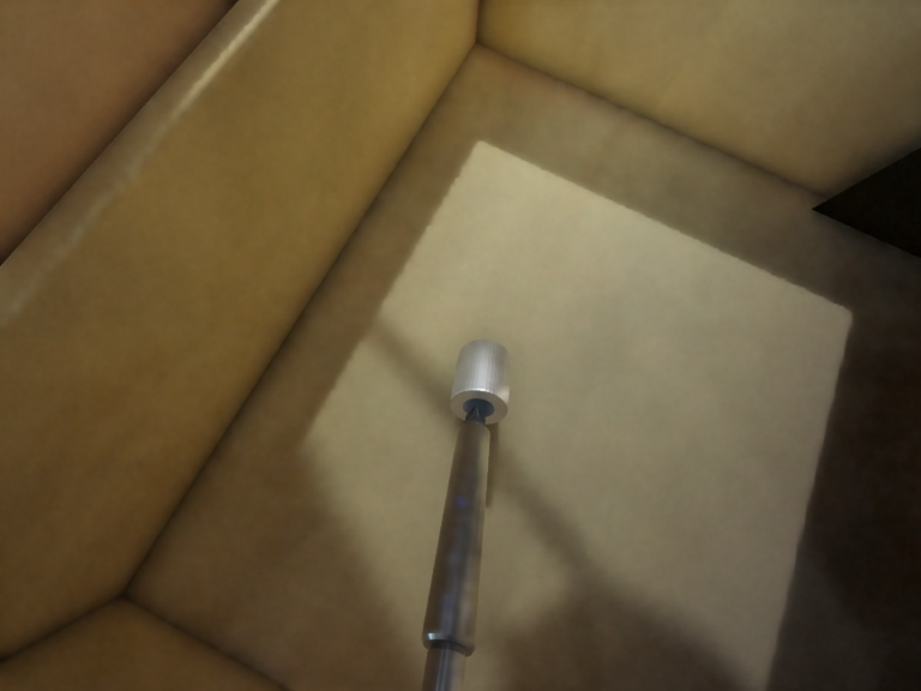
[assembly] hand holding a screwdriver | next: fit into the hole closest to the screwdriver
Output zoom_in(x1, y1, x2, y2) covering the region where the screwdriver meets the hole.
zoom_in(400, 370, 550, 520)
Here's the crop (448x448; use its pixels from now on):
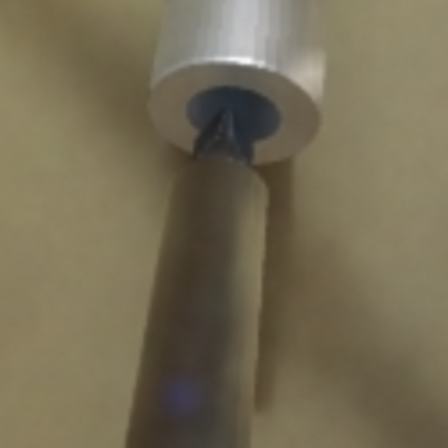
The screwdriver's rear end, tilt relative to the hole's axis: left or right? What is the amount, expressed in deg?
0°
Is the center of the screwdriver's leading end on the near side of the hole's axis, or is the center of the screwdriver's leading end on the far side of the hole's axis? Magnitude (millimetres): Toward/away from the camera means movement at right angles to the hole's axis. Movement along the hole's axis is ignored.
near side, 1.6 mm
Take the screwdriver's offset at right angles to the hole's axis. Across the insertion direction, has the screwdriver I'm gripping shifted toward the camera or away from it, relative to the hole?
It has shifted toward the camera.
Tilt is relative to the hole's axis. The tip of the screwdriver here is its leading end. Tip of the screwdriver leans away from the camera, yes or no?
Yes
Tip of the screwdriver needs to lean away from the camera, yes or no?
No
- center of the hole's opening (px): [233, 115]
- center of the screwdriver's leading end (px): [228, 108]
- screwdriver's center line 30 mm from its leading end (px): [197, 367]
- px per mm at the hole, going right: 9.4
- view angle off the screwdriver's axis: 44°
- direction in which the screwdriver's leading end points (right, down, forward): [0.13, -0.55, 0.83]
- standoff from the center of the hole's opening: 0.2 mm
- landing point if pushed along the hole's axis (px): [228, 106]
